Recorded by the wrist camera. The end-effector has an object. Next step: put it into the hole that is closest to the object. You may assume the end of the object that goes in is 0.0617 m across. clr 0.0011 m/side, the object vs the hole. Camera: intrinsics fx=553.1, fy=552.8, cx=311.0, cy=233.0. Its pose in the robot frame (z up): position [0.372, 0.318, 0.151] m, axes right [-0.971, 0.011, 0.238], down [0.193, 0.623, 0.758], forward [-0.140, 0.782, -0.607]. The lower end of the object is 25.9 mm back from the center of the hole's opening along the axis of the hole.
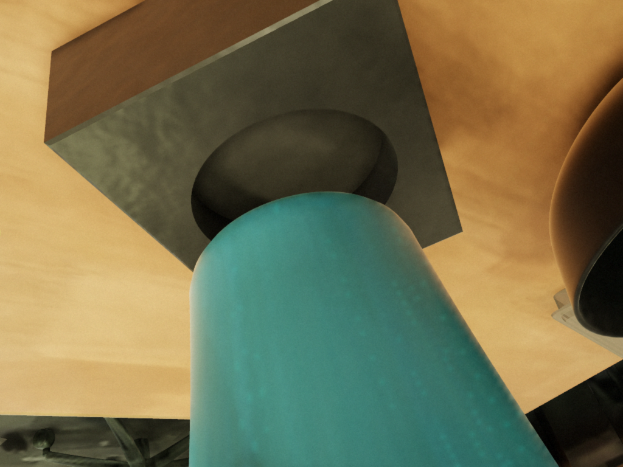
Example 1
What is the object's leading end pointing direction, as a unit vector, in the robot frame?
[0.00, -0.01, -1.00]

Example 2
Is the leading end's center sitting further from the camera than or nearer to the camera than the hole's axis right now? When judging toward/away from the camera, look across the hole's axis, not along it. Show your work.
Leading end at (300, 257), hole at (297, 194)
Gap along the axis ≈ 25.9 mm
Pushed straight in, it lands at (280, 189)
Its miss has a component of 9.0 px nearer to the camera
Scale that way ≈ 2.23 px/mm
Offset = 9.0 / 2.23 = 4.0 mm
So: Nearer

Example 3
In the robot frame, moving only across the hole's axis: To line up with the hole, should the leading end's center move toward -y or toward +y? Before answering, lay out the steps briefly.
Move to the right ≈ 4.6 mm, along [-0.99, -0.15, 0.00]
Move further from the camera ≈ 4.1 mm, along [-0.15, 0.99, 0.00]
y: 4.6 × -0.15 + 4.1 × 0.99 = 3.4 mm
So: +y

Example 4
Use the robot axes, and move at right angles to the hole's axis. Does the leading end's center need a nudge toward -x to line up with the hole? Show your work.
Move to the right ≈ 4.6 mm, along [-0.99, -0.15, 0.00]
Move further from the camera ≈ 4.1 mm, along [-0.15, 0.99, 0.00]
x: 4.6 × -0.99 + 4.1 × -0.15 = -5.2 mm
So: Yes

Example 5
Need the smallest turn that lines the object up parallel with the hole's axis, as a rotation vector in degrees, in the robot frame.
[0, 0, 0]

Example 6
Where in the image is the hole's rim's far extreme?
(314, 252)

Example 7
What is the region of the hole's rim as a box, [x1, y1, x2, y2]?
[191, 108, 397, 258]

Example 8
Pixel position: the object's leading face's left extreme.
(204, 285)

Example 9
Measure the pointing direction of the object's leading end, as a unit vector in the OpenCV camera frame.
[-0.23, -0.76, 0.60]

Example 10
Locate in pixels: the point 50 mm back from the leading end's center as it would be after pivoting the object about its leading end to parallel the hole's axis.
(352, 439)

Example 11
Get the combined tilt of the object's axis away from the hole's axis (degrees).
0 degrees
